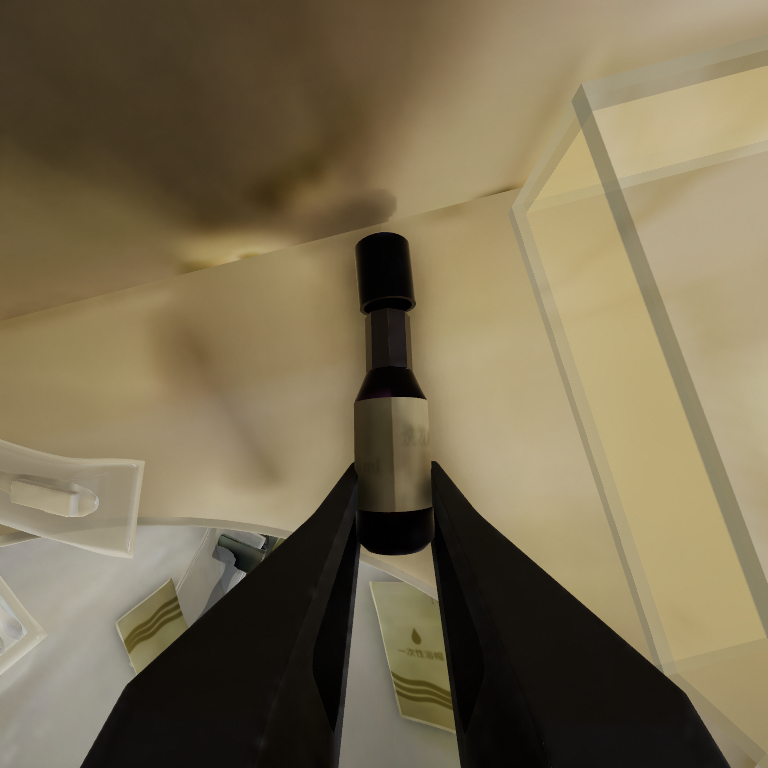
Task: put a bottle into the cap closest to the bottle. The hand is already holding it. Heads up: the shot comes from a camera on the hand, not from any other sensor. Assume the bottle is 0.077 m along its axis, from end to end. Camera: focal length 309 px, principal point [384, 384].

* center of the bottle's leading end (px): [387, 318]
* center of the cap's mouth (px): [387, 307]
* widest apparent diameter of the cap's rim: 48 px
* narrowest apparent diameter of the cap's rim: 17 px
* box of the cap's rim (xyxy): [364, 297, 411, 315]
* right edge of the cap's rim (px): [411, 304]
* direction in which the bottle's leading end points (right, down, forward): [-0.03, -0.98, 0.22]
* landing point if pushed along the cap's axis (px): [386, 307]
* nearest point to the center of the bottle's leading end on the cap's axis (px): [388, 318]
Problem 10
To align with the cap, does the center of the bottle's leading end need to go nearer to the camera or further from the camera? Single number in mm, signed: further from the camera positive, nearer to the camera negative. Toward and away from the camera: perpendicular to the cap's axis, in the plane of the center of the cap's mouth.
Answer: +0.4
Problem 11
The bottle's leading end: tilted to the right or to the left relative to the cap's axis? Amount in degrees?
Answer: 4 degrees right
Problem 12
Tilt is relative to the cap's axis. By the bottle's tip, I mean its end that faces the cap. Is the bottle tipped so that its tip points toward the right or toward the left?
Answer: Its tip points toward the right.
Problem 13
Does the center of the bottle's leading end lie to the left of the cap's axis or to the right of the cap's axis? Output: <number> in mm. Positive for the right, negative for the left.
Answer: -0.5
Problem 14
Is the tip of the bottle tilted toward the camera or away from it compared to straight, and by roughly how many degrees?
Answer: Away from the camera, 6°
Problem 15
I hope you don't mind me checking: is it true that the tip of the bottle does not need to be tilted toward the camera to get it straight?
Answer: No
